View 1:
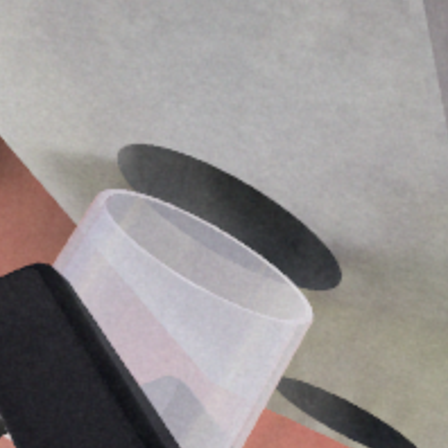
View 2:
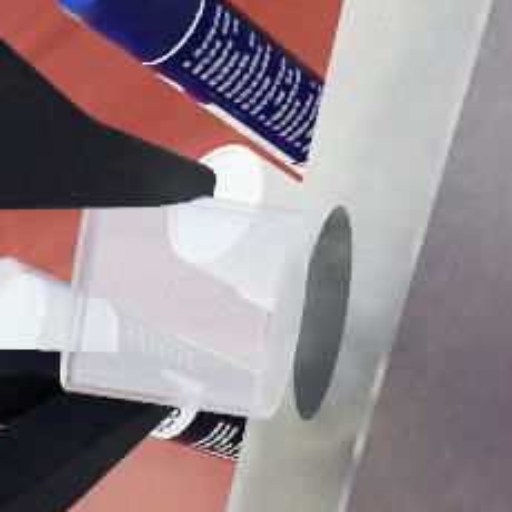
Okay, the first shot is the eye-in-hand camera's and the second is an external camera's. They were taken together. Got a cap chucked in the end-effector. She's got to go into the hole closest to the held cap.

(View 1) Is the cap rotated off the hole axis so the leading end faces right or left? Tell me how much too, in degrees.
0°
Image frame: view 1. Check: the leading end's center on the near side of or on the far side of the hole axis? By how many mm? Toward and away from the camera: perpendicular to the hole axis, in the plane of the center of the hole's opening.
2 mm to the far side
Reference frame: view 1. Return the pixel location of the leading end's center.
(205, 259)
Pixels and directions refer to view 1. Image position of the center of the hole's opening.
(228, 221)
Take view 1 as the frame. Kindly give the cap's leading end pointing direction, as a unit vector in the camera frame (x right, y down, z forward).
[0.47, -0.85, 0.24]
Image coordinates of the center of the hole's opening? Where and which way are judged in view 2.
(320, 313)
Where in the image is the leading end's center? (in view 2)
(281, 315)
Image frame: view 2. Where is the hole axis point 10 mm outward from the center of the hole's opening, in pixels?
(237, 300)
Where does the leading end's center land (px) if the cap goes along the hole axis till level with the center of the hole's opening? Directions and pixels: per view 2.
(316, 321)
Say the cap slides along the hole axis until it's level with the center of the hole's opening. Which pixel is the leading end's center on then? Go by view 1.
(225, 225)
